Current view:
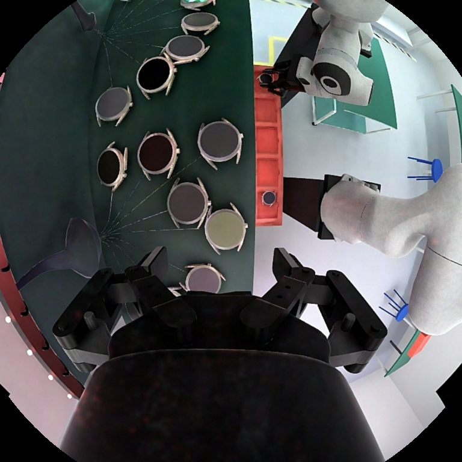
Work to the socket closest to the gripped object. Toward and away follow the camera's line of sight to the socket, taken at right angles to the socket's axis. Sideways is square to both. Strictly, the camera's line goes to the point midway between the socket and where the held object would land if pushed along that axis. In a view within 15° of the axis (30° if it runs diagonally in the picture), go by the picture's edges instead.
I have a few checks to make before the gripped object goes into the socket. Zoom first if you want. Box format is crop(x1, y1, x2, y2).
crop(230, 40, 330, 140)
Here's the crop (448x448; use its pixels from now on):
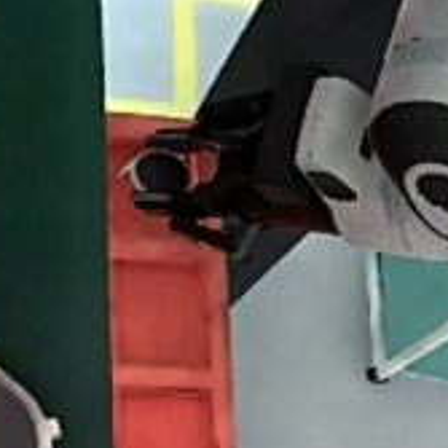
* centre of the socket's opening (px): [152, 187]
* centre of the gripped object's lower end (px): [159, 179]
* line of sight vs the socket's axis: 31°
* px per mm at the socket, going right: 1.3
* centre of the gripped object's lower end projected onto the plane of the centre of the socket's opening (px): [156, 184]

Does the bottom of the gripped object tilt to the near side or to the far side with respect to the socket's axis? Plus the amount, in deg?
1° to the far side

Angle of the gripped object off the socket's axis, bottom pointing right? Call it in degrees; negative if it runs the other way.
-2

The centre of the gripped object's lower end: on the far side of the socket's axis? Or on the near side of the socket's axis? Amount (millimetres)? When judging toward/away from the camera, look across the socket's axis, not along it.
Hard to tell from this view: probably between 1.0 mm to the far side and 13.0 mm to the far side. I'd look again from closer, or from another side.
